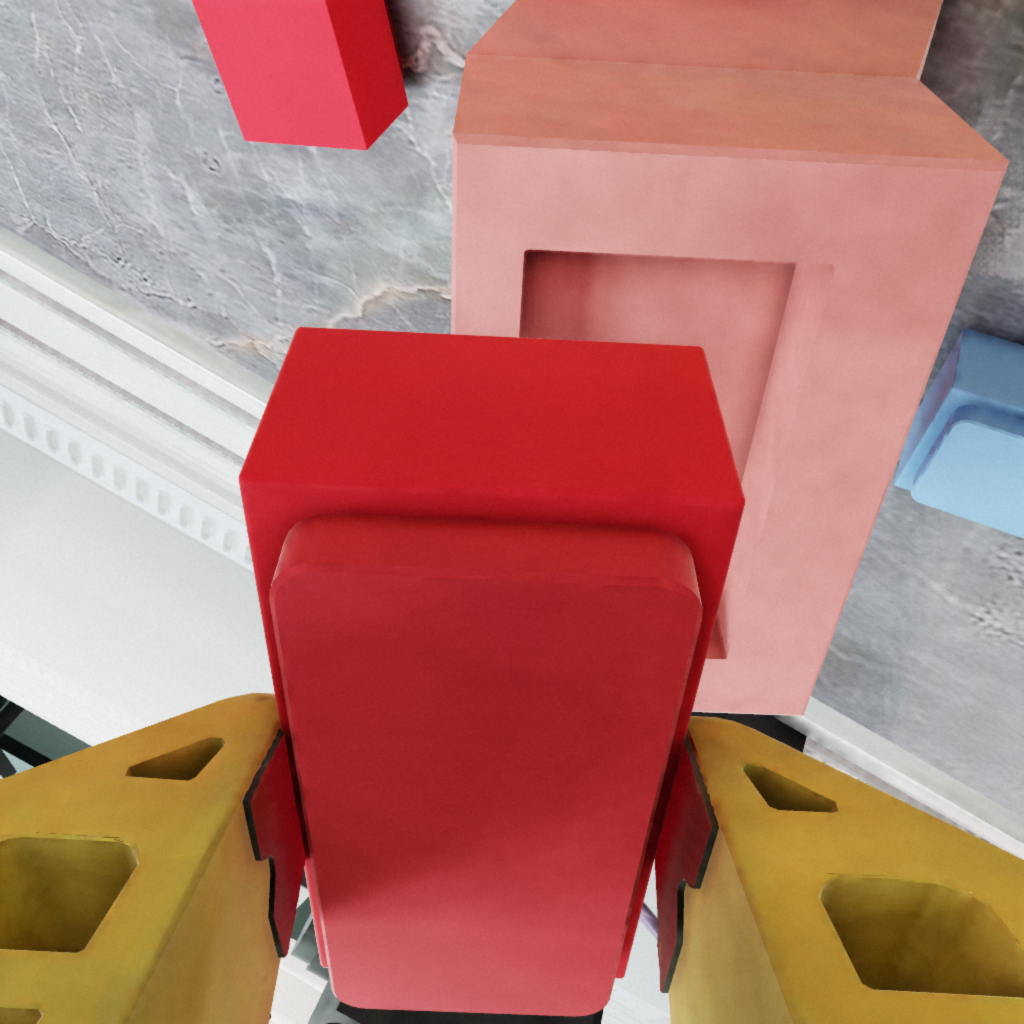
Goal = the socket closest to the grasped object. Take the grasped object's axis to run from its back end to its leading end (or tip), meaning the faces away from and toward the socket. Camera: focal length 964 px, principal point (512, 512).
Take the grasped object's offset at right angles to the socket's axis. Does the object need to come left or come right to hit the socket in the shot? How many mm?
Right, 19 mm
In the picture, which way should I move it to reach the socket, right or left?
right
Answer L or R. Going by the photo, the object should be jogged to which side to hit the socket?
R
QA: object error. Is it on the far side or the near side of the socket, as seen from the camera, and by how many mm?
Near side, 17 mm
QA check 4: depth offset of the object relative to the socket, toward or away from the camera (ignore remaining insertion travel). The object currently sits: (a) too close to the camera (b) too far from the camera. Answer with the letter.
a
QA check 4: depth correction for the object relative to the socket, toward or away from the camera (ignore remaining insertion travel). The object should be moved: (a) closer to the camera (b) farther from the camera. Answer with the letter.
b
